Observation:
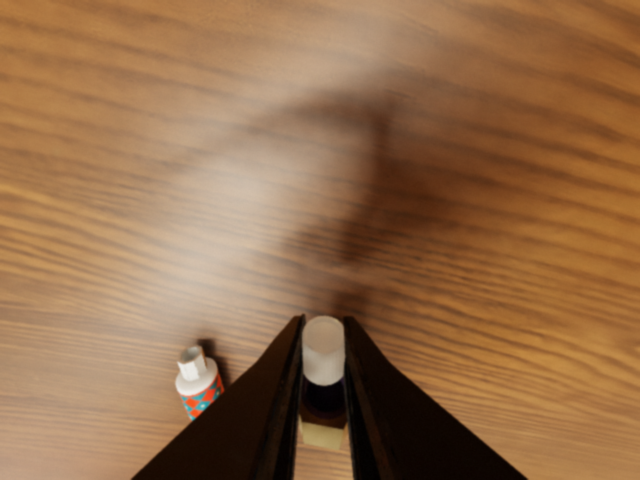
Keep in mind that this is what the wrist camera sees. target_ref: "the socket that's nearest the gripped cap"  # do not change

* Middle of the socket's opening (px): [326, 385]
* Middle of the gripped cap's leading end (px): [323, 361]
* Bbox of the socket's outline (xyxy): [304, 363, 348, 412]
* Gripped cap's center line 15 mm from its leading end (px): [324, 337]
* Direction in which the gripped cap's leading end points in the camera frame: [0.00, 0.86, 0.50]
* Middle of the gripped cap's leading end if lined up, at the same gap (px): [327, 367]
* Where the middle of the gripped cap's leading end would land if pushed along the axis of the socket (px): [323, 380]
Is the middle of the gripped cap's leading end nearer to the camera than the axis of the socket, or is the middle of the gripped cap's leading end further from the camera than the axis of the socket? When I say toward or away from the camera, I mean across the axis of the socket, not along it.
Further
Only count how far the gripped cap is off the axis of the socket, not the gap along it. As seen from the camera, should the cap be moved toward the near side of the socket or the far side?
near
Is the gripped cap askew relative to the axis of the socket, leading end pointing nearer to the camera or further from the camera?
Nearer
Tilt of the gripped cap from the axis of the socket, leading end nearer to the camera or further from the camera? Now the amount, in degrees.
Nearer, 5°
